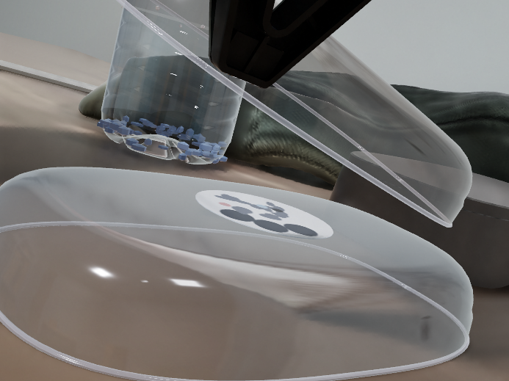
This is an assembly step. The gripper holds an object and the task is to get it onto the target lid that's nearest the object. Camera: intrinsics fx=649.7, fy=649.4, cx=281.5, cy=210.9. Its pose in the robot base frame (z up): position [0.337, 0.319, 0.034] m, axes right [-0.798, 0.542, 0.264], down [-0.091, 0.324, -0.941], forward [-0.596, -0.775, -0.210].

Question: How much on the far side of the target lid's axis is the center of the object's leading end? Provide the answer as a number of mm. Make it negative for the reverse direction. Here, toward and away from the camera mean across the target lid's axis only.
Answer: 24.7
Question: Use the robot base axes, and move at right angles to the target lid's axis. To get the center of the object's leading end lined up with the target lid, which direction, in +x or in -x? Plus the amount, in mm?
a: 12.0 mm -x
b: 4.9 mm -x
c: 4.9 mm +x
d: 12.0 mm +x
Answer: d
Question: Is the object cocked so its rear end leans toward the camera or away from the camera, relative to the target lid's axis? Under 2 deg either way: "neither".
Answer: neither
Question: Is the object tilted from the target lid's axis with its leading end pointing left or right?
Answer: Left
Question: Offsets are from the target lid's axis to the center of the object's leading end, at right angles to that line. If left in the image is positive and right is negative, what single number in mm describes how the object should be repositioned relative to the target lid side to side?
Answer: -2.9 mm
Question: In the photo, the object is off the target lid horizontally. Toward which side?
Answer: The left side
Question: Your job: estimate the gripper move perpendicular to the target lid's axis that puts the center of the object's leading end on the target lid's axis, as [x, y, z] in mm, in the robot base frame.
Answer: [12.0, 21.7, 0.0]
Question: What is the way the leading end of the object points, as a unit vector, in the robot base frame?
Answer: [0.29, -0.22, -0.93]
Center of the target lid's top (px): [264, 212]
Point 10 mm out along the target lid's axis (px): [274, 176]
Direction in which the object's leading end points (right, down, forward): [-0.59, 0.78, 0.19]
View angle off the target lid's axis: 77.4 deg
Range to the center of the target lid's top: 17.4 cm
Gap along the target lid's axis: 27.7 mm
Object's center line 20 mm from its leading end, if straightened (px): [301, 36]
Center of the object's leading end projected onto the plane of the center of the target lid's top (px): [259, 192]
